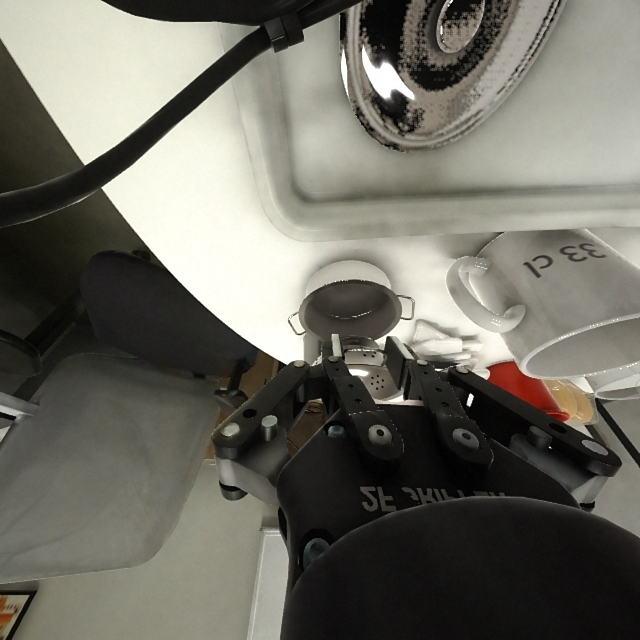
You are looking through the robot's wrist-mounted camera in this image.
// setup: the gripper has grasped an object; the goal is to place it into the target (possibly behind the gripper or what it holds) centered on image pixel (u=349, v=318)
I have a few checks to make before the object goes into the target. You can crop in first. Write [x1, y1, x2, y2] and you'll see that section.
[240, 250, 440, 450]
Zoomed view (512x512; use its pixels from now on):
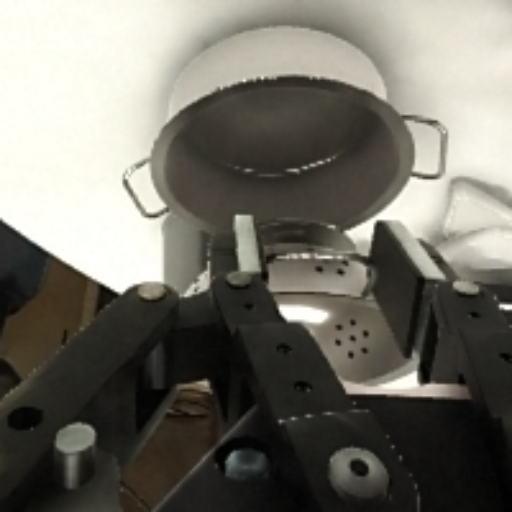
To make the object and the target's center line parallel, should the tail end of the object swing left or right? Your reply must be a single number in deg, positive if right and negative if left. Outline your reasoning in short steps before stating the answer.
Leading end at [285, 256]
20 mm back along its center line: [287, 302]
If it were straight, that would be at [288, 301]
The difference has a component of 0.7 px left
At about 2.64 px/mm, that's 0.7 / 2.64 = 0.3 mm
Its tail end leans asin(0.3 / 20) = 1° that way, so its leading end points right
Answer: 1
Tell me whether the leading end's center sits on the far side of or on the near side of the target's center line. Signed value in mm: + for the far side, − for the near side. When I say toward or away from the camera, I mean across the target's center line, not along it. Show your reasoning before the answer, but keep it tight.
Leading end at [285, 256], target at [279, 175]
Gap along the axis ≈ 19.2 mm
Pushed straight in, it lands at [282, 217]
Its miss has a component of 41.8 px to the far side
Scale that way ≈ 1.48 px/mm
Offset = 41.8 / 1.48 = 28.2 mm
Answer: 28.2
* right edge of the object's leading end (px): [356, 253]
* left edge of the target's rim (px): [164, 183]
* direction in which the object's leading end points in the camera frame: [0.04, -0.80, 0.60]
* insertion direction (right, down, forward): [0.03, -0.78, 0.63]
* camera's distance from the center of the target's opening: 22.1 cm
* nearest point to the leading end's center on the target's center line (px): [282, 216]
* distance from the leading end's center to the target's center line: 28.3 mm
